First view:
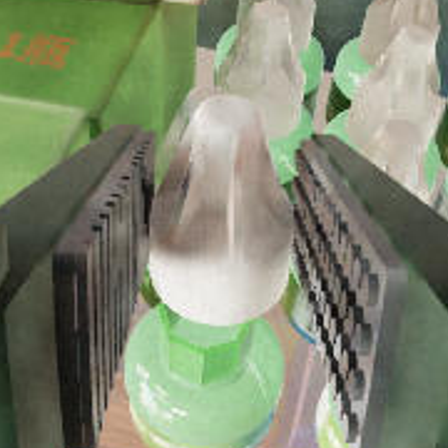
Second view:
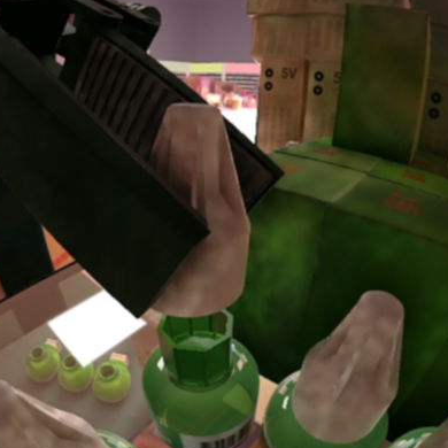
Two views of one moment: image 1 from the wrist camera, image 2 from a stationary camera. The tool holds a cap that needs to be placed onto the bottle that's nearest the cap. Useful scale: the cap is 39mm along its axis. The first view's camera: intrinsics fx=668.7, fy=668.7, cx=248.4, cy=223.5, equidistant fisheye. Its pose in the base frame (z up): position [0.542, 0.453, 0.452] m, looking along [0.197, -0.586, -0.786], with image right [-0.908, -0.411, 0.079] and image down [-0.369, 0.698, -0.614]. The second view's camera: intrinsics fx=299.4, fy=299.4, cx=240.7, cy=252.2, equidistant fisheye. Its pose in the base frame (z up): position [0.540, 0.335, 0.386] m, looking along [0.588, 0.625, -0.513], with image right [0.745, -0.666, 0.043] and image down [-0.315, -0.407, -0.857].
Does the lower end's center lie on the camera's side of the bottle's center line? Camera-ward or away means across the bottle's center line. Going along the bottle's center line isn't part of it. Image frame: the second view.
yes
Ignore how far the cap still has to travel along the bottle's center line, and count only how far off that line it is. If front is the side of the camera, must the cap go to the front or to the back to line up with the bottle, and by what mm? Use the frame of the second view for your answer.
To the back, 1.6 mm.
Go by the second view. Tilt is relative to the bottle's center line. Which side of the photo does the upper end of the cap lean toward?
The right.
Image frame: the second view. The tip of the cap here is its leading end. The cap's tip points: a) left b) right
a
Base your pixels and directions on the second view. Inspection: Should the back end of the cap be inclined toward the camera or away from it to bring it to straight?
The back end should be inclined 2° away from the camera.
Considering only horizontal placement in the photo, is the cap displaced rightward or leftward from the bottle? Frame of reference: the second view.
It's displaced leftward.
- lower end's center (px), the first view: [219, 268]
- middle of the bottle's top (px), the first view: [207, 310]
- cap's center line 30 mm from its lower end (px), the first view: [226, 154]
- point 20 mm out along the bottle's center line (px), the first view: [209, 257]
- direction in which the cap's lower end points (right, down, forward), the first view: [-0.07, 0.66, 0.74]
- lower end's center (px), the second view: [187, 278]
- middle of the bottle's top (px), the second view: [195, 322]
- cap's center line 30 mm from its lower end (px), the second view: [191, 151]
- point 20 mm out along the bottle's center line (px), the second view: [191, 261]
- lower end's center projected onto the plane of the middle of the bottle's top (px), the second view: [191, 327]
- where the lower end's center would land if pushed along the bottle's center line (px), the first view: [216, 310]
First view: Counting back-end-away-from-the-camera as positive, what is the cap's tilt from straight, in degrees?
4 degrees
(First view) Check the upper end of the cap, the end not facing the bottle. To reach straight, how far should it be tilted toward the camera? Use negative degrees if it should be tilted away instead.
4°
